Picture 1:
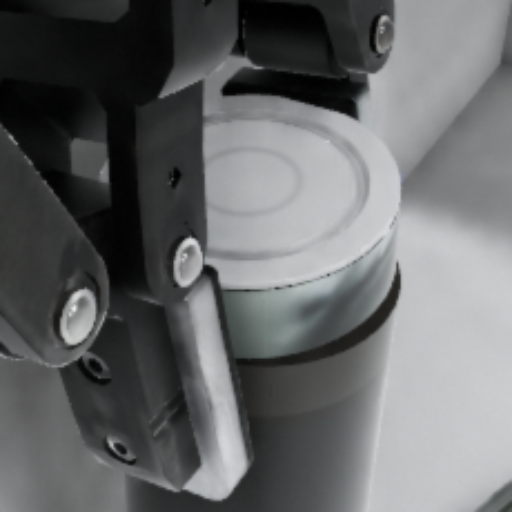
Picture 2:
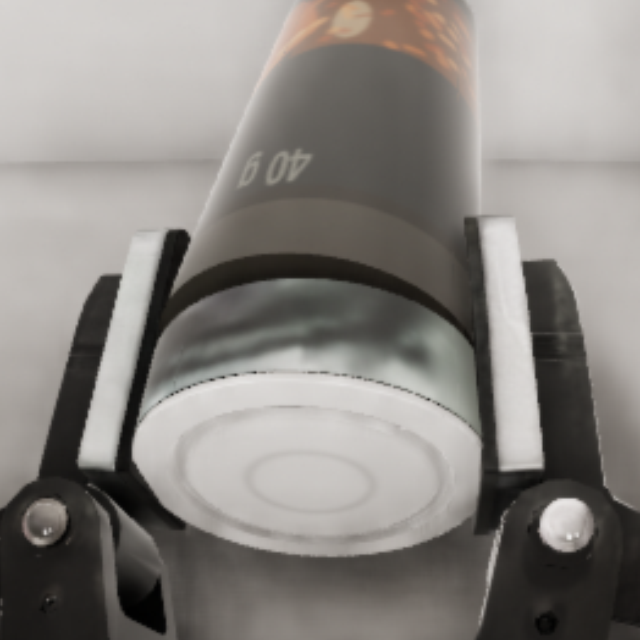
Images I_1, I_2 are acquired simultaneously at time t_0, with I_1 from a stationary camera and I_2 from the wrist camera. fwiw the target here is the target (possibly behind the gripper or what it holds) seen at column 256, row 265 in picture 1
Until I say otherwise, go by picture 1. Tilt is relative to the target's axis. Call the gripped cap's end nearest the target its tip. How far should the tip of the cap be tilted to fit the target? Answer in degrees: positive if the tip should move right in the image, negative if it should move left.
-3°
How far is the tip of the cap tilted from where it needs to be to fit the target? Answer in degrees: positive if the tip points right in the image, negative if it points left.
+3°
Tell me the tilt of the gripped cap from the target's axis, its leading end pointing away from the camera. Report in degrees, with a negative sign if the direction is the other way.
4
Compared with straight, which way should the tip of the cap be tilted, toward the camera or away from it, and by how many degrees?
Toward the camera, 4°
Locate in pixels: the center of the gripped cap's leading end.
(249, 251)
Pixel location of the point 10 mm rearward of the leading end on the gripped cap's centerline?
(247, 196)
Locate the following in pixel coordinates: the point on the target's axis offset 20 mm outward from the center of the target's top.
(261, 147)
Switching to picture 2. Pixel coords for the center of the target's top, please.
(316, 372)
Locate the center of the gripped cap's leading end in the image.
(316, 393)
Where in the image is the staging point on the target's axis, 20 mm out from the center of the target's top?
(289, 516)
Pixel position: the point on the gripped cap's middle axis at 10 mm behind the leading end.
(311, 463)
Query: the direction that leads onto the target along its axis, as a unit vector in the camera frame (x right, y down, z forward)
[0.11, -0.64, 0.76]
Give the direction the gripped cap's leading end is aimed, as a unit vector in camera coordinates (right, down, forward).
[0.02, -0.65, 0.76]
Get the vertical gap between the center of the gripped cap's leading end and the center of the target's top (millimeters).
2.4 mm
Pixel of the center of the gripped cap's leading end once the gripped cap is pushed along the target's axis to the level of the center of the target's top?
(319, 377)
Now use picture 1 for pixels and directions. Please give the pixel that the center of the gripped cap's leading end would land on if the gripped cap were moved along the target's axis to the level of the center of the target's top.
(249, 264)
